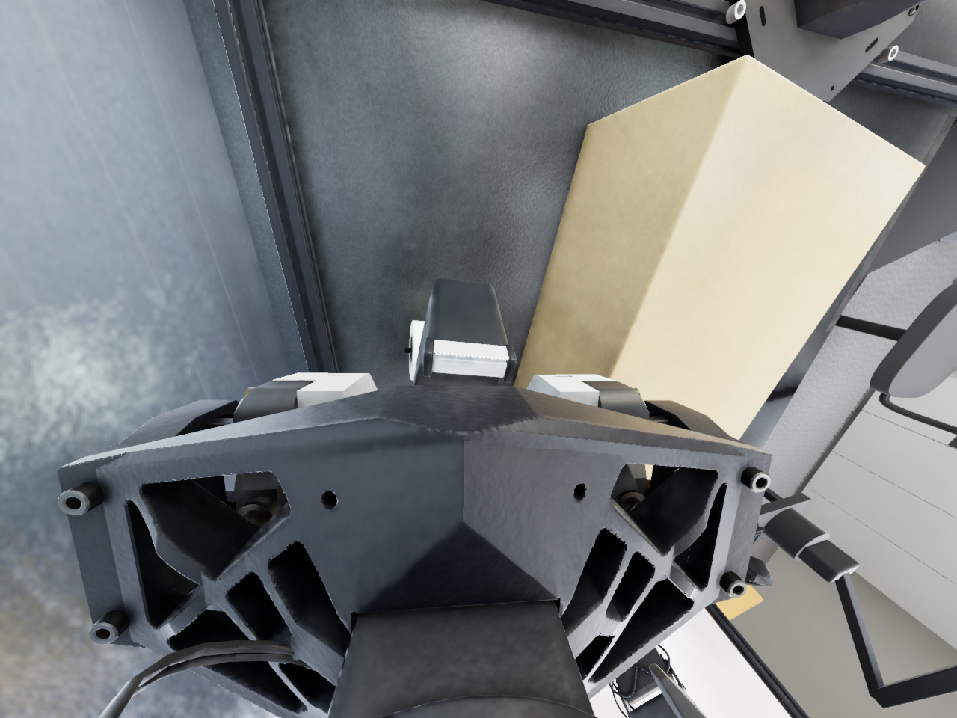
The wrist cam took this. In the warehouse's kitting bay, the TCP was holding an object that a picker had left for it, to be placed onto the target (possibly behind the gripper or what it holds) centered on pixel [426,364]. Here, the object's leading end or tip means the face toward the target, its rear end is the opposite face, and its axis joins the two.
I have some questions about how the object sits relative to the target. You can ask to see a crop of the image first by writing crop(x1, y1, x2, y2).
crop(330, 190, 630, 490)
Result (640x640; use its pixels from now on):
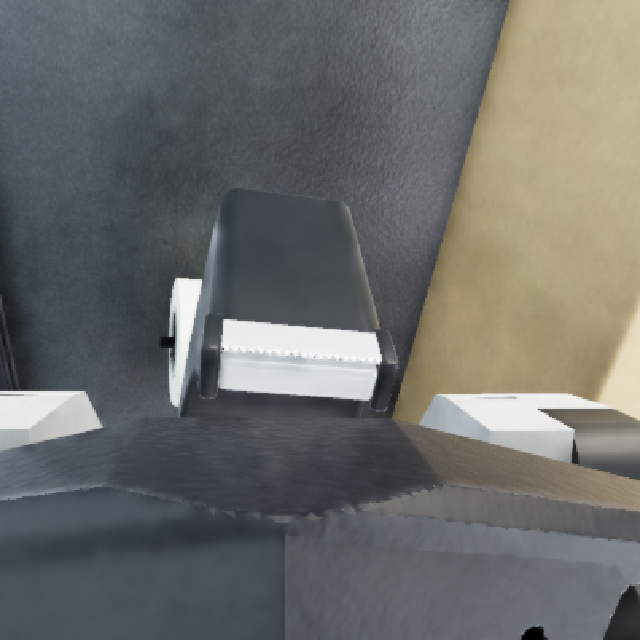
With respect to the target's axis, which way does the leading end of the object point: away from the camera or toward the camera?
Toward
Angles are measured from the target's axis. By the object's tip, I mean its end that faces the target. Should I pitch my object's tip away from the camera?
Yes.
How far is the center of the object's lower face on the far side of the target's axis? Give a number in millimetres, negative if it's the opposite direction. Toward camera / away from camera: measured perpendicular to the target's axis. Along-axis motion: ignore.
3.0
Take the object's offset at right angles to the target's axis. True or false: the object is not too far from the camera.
False
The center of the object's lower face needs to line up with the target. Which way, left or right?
Left
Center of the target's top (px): (205, 371)
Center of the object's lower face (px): (256, 423)
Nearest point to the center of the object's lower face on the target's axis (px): (219, 426)
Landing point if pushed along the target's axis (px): (238, 369)
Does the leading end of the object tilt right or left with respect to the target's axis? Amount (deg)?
Right, 12°
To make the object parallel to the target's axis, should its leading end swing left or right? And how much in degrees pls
Left, 12°
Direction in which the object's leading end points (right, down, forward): [-0.08, -0.60, 0.80]
